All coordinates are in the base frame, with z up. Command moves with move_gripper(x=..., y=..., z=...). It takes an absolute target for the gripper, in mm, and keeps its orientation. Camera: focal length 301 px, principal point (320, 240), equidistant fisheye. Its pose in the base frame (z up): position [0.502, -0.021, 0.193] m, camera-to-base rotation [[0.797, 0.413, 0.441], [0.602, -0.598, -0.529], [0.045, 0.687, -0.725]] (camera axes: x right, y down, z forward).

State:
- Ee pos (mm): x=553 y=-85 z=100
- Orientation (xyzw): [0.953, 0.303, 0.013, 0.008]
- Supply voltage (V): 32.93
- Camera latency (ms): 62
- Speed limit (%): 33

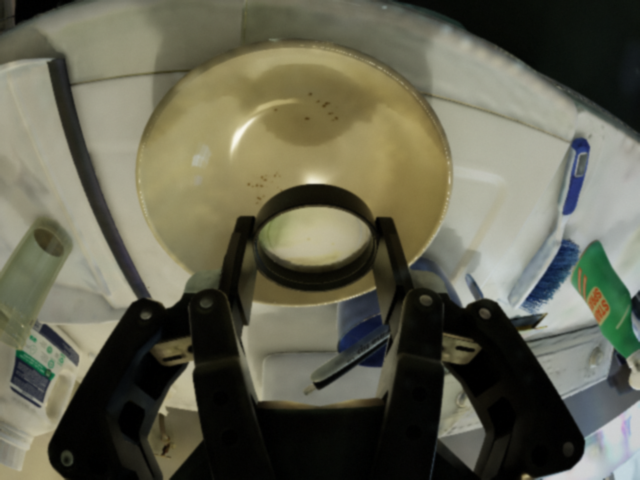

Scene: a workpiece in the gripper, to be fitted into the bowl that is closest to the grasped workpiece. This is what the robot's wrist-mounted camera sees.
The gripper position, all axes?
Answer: x=553 y=-85 z=100
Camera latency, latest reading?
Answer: 62 ms
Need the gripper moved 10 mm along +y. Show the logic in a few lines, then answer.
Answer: Now at x=553 y=-85 z=100
Move by x=0 y=10 z=0
x: 553 + 0 = 553
y: -85 + 10 = -75
z: 100 + 0 = 100
Answer: move_gripper(x=553, y=-75, z=100)
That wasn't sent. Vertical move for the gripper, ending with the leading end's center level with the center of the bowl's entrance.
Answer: move_gripper(x=553, y=-85, z=90)
